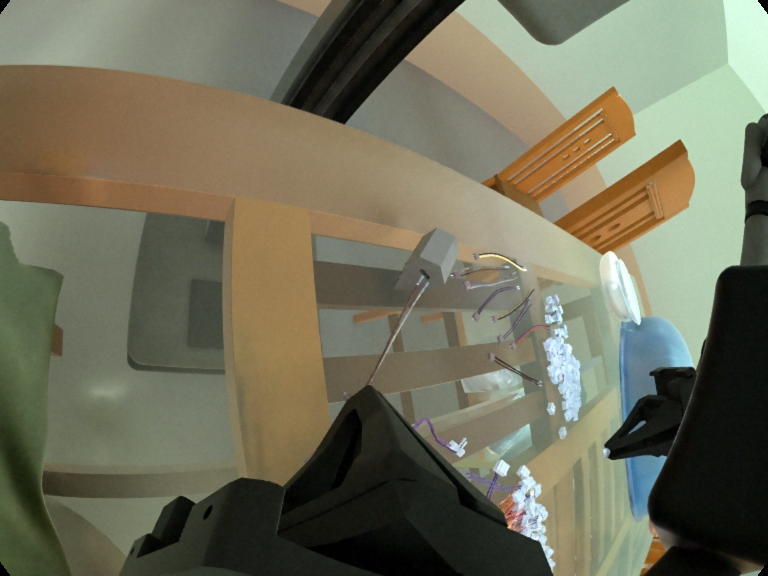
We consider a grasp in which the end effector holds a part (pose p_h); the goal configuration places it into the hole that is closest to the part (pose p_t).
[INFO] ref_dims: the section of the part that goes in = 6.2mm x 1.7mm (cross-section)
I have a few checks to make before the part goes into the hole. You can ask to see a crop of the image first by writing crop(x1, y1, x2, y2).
crop(370, 240, 470, 340)
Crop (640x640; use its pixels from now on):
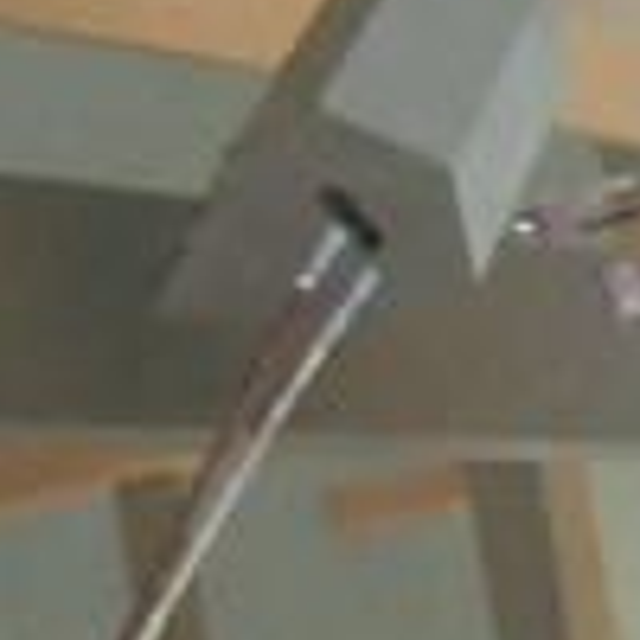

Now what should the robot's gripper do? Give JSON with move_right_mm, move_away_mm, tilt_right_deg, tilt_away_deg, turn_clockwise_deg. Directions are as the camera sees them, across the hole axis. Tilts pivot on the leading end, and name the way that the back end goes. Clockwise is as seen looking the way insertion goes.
{"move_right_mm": -1.6, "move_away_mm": -0.1, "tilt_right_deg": 1, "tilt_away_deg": -7, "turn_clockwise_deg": -1}
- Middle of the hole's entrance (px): [350, 219]
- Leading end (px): [354, 249]
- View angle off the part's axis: 52°
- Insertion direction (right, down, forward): [0.43, -0.65, 0.63]
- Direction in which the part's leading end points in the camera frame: [0.46, -0.71, 0.54]
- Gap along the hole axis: 3 mm
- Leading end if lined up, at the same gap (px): [339, 239]
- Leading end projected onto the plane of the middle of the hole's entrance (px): [365, 228]
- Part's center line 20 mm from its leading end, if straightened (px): [268, 408]
